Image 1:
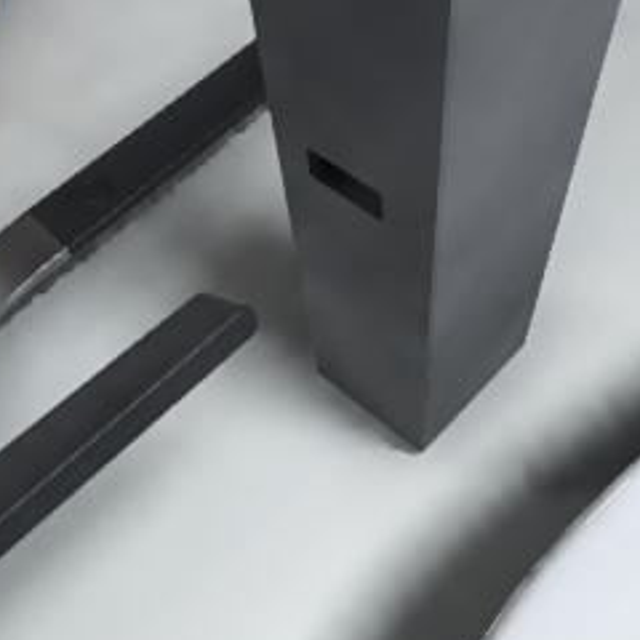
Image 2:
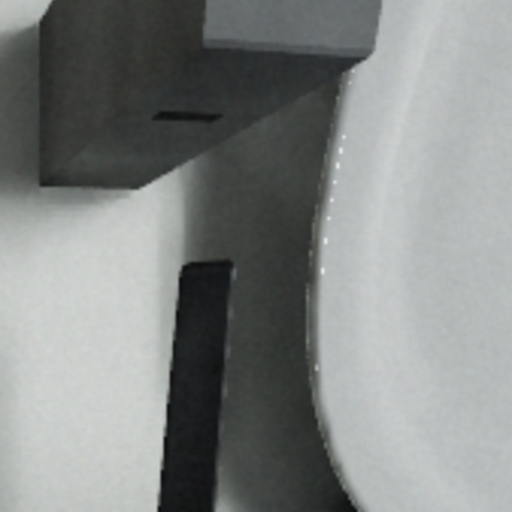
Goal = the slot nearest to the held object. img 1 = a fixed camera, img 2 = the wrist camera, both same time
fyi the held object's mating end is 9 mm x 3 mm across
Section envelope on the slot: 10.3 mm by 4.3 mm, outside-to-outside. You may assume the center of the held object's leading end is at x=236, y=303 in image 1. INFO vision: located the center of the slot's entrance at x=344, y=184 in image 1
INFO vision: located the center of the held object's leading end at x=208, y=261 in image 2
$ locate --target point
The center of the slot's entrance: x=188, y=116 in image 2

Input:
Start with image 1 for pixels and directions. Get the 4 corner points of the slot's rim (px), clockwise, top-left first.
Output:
x=305, y=146, x=382, y=194, x=383, y=223, x=309, y=175
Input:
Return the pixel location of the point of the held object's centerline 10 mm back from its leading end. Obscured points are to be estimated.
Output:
x=153, y=372
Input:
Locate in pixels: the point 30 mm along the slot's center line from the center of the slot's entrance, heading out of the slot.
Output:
x=129, y=382
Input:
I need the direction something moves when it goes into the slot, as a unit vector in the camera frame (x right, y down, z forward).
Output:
[0.70, -0.68, 0.23]
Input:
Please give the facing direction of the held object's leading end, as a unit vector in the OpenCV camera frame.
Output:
[0.72, -0.64, 0.27]
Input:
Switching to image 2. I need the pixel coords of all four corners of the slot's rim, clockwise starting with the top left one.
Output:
x=150, y=119, x=160, y=111, x=226, y=114, x=213, y=122
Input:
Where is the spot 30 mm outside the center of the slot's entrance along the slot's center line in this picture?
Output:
x=170, y=344
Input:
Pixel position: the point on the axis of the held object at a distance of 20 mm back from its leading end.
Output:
x=195, y=401
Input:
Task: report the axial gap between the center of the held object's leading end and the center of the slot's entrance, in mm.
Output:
18.5 mm
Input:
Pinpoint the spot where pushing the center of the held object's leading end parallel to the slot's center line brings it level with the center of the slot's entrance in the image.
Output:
x=222, y=111
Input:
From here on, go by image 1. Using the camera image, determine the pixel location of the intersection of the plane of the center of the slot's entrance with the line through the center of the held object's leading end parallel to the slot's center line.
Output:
x=371, y=178
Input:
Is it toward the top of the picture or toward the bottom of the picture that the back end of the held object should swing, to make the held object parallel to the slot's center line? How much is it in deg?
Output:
down, 3.0°
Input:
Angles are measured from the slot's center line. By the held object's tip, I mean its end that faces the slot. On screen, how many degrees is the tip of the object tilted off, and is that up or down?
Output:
3.0°, down
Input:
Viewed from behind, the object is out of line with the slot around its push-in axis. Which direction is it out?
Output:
Counterclockwise
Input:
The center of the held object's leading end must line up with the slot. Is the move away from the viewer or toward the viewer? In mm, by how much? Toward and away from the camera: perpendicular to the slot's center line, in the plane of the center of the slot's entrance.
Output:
away, 5.1 mm
